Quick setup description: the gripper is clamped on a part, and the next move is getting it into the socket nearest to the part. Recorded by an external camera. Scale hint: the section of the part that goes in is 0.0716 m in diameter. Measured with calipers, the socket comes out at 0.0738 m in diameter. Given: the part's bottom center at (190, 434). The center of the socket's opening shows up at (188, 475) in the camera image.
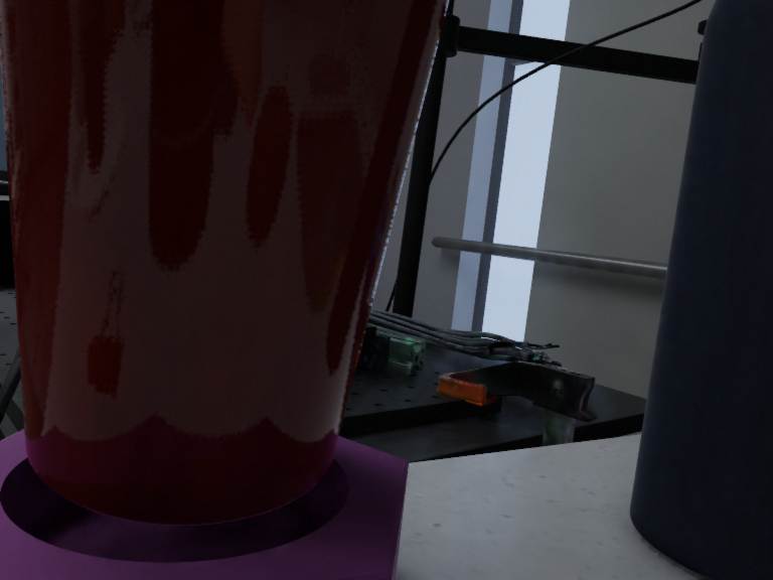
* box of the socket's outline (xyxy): [0, 421, 348, 562]
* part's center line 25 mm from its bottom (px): (200, 337)
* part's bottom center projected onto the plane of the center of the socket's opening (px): (188, 461)
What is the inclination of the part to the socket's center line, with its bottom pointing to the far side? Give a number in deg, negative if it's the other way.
11
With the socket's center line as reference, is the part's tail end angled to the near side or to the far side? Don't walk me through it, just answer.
near side
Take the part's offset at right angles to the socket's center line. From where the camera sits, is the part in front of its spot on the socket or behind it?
behind
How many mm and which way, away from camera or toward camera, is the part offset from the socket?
8.2 mm away from the camera.
